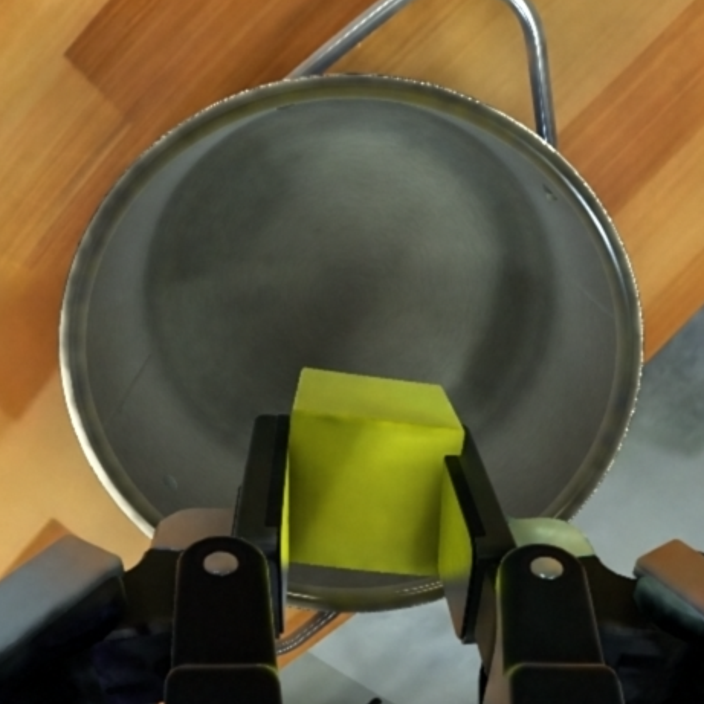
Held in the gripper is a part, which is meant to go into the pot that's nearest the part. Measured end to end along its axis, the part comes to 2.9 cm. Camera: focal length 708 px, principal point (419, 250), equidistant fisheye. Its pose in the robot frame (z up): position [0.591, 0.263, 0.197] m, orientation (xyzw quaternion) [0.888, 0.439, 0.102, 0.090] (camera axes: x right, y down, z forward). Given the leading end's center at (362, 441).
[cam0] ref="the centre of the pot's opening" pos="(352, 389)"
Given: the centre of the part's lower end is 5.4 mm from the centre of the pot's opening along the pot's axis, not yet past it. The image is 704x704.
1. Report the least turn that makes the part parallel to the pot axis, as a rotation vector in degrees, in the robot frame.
[6, 8, 0]

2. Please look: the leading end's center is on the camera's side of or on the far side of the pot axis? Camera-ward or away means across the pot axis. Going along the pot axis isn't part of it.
far side

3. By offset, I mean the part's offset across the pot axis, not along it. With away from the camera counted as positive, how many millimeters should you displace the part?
-9.8 mm

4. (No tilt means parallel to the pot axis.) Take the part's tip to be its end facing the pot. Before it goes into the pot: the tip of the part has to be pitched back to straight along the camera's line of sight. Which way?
Toward the lens

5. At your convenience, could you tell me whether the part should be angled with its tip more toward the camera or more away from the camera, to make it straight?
Toward

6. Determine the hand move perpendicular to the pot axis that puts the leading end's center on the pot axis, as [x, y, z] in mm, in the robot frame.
[-8.8, 4.5, 0.0]

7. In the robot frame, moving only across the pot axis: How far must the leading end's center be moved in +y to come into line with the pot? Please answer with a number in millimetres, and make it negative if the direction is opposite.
4.5

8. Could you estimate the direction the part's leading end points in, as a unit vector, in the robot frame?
[0.14, -0.11, -0.98]

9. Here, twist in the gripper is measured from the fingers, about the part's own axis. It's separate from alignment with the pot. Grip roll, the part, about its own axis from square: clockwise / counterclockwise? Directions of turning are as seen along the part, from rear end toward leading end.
clockwise

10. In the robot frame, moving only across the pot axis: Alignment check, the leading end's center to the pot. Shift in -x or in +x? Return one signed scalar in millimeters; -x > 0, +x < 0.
8.8

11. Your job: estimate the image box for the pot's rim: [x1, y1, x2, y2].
[70, 86, 633, 606]

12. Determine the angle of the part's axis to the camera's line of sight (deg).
20

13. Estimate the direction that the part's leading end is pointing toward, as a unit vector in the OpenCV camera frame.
[-0.11, -0.08, 0.99]

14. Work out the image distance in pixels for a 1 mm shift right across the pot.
4.8

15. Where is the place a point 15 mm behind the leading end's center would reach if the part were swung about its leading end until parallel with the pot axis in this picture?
(365, 480)

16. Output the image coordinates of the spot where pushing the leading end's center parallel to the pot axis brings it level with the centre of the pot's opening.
(362, 429)

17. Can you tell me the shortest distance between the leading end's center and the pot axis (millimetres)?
9.9
